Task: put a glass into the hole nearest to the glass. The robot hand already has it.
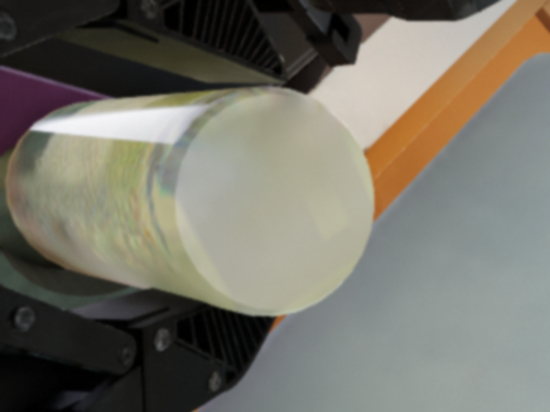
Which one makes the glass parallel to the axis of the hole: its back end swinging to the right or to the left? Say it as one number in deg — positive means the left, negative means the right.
3

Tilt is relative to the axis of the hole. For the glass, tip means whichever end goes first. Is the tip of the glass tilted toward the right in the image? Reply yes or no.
no

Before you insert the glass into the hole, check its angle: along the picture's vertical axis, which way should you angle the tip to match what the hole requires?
Up

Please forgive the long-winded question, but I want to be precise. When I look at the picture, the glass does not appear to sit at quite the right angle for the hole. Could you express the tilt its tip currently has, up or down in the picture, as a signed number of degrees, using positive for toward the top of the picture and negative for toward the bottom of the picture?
-11°

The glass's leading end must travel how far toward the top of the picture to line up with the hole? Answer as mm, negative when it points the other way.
-20

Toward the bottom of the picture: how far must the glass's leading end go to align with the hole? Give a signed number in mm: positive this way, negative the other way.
20
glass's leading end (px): (116, 190)
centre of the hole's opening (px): (97, 220)
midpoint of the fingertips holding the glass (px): (261, 196)
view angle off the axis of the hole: 21°
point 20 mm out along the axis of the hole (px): (111, 232)
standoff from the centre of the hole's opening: 29 mm
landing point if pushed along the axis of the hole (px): (93, 174)
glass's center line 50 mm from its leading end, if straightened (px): (163, 223)
